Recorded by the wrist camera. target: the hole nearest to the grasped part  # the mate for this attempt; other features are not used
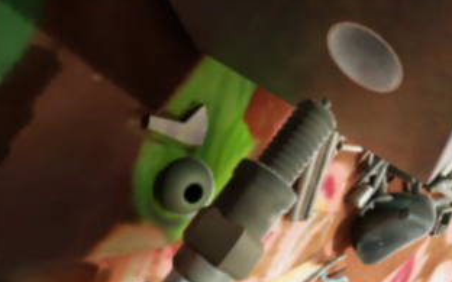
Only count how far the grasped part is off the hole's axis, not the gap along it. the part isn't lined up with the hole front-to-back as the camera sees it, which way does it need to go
forward, toward the camera
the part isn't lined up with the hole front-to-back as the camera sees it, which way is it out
back, away from the camera
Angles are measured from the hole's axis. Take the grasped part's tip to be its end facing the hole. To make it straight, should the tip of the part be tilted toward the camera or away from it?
The tip should be tilted 3° toward the camera.
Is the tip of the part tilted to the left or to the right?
The tip is tilted to the left.
